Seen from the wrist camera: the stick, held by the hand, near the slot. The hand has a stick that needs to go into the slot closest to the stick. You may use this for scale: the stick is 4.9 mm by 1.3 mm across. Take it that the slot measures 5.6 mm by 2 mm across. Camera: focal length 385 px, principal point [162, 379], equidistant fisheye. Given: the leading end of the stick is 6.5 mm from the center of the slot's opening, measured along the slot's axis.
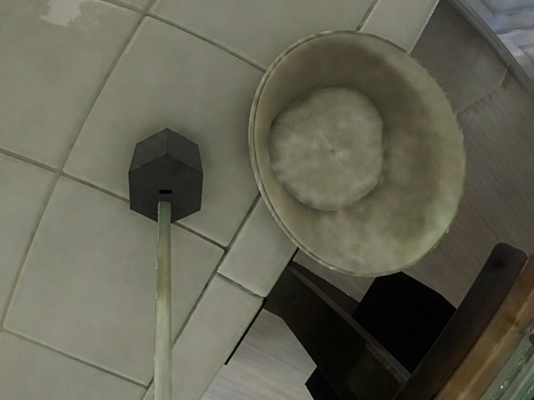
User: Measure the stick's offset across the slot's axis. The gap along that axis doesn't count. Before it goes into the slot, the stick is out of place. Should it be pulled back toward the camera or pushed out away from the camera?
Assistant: Pulled back
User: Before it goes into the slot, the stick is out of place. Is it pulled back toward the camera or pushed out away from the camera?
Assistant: Pushed out
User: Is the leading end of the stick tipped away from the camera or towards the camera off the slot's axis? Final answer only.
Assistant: towards
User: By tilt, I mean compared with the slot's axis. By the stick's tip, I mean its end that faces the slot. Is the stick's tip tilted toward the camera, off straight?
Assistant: Yes.
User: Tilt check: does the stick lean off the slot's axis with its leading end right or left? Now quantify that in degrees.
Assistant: 0.9° left
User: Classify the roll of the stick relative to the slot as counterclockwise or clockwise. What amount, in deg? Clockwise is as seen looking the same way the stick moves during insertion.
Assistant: 7.9° clockwise
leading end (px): [164, 203]
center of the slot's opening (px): [165, 191]
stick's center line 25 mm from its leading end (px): [164, 238]
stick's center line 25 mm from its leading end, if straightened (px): [163, 232]
